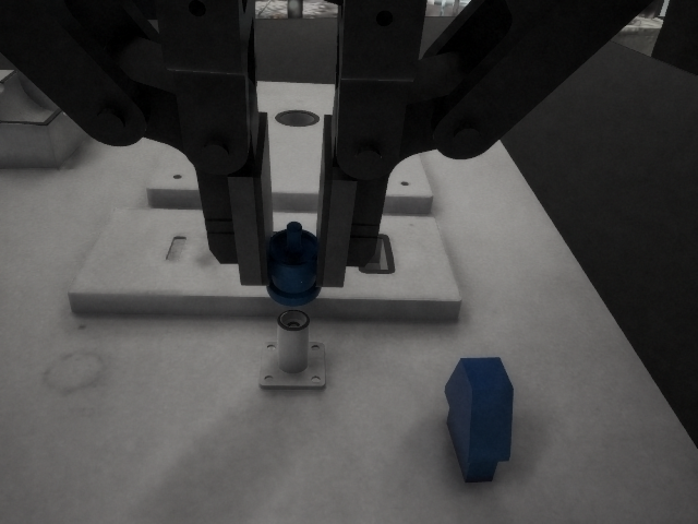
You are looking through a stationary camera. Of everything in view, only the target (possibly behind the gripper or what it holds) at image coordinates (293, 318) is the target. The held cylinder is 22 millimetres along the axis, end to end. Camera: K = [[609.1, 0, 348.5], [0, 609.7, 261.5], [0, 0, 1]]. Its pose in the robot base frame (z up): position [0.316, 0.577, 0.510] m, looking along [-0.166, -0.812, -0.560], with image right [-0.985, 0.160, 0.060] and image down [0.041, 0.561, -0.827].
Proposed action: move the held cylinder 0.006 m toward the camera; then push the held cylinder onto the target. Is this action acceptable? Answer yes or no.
No. Swing the held cylinder's tail end 13.7° away from the camera, pivoting on its lower end. Then make that move, and push it straight on.
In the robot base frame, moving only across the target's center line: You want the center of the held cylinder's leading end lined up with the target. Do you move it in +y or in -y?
+y
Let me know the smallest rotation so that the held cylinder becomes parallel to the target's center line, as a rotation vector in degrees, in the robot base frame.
[14, -1, 0]
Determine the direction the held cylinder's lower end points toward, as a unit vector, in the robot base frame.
[-0.03, -0.23, -0.97]
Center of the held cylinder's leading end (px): (294, 286)
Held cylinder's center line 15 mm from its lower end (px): (294, 246)
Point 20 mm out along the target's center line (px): (294, 254)
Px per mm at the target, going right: 3.8
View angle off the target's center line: 50.4°
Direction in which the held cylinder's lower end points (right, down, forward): [-0.07, 0.67, 0.74]
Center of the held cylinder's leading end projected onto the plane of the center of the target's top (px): (293, 305)
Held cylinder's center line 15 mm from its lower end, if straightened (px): (294, 237)
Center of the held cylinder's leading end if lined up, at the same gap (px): (293, 299)
